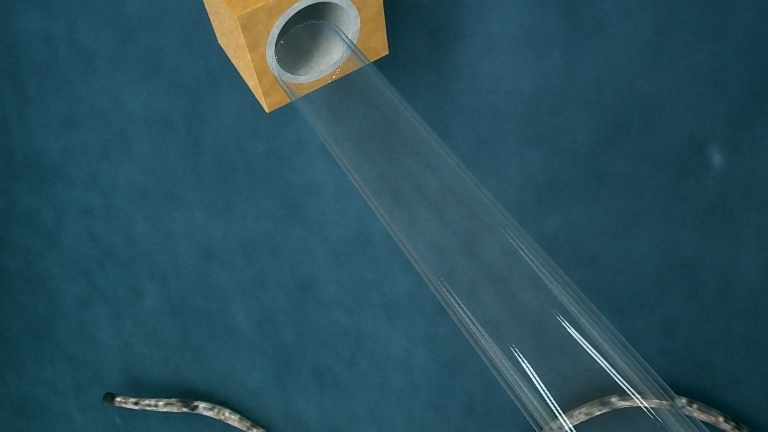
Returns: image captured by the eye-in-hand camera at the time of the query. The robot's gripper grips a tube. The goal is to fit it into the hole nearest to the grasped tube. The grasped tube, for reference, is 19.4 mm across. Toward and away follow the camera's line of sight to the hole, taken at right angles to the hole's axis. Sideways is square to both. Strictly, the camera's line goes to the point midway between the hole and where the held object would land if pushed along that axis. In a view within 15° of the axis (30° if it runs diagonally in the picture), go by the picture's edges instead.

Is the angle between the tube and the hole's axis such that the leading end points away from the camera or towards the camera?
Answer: away
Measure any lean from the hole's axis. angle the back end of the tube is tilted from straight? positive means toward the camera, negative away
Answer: +6.0°
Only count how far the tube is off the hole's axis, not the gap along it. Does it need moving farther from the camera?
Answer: Yes.
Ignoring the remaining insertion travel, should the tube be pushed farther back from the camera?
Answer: Yes.
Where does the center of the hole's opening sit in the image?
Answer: (314, 40)
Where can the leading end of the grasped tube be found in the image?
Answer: (309, 56)
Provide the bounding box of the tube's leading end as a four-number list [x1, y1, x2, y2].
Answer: [271, 18, 346, 92]
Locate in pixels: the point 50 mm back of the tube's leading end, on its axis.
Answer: (418, 188)
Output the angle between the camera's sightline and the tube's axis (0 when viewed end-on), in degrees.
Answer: 40.1°
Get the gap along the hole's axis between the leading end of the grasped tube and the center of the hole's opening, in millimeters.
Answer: 5 mm
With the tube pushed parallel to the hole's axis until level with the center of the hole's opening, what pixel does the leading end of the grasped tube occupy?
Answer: (299, 43)
